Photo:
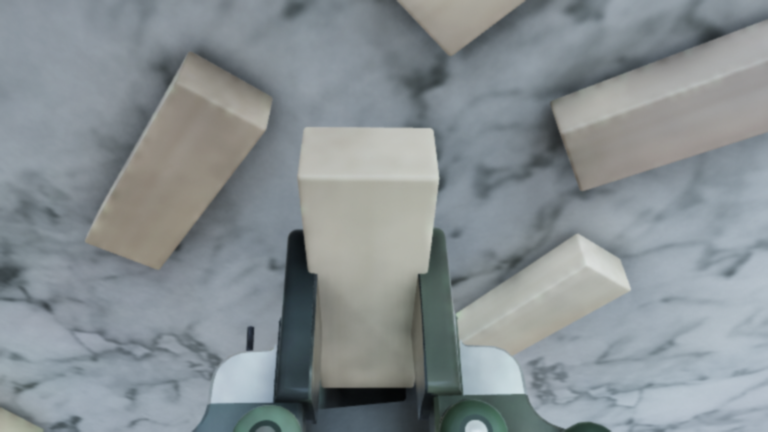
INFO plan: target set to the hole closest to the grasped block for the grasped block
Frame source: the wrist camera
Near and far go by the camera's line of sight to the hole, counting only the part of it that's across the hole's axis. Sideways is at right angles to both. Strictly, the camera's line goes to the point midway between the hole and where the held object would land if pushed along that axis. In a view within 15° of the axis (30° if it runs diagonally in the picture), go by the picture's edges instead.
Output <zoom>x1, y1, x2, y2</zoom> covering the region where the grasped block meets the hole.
<zoom>110, 32, 510, 432</zoom>
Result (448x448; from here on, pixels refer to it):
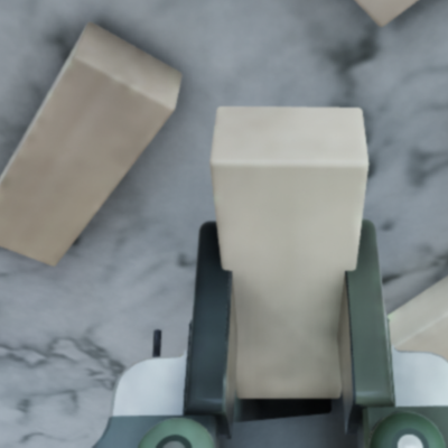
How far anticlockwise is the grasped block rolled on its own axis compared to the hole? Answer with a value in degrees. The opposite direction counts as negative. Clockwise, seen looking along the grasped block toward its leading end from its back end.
1
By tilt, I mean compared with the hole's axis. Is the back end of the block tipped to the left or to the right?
right
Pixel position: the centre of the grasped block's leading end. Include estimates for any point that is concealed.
[288, 372]
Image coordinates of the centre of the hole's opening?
[281, 388]
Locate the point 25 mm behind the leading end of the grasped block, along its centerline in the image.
[289, 313]
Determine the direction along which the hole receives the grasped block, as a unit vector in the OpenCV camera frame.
[0.22, 0.66, 0.71]
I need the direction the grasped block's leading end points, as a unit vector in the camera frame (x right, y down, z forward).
[-0.02, 0.70, 0.72]
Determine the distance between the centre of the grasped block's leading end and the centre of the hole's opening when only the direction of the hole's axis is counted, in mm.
6.9
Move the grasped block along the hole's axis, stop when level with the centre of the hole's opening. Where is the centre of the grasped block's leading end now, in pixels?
[295, 385]
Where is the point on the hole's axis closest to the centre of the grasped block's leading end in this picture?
[274, 375]
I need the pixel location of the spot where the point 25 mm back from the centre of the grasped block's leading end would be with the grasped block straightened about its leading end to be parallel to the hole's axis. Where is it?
[261, 317]
